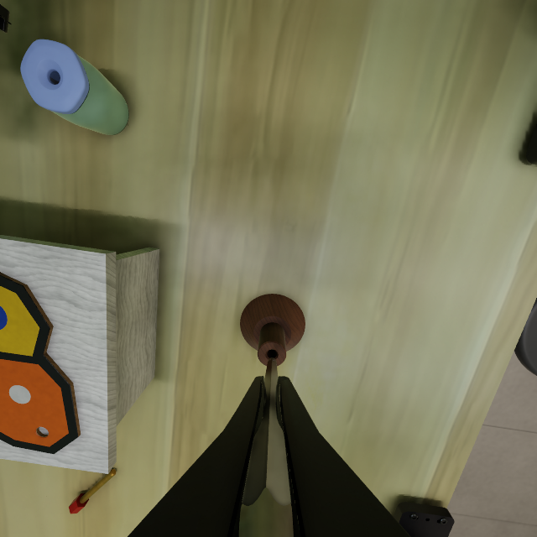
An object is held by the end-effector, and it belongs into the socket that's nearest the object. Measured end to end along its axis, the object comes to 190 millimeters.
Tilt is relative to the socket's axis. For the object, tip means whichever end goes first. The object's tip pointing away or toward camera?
away
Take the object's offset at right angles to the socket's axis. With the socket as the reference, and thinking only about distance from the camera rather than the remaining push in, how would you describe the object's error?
Further from the camera than the target
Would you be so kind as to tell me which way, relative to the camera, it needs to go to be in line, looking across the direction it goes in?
Toward the camera
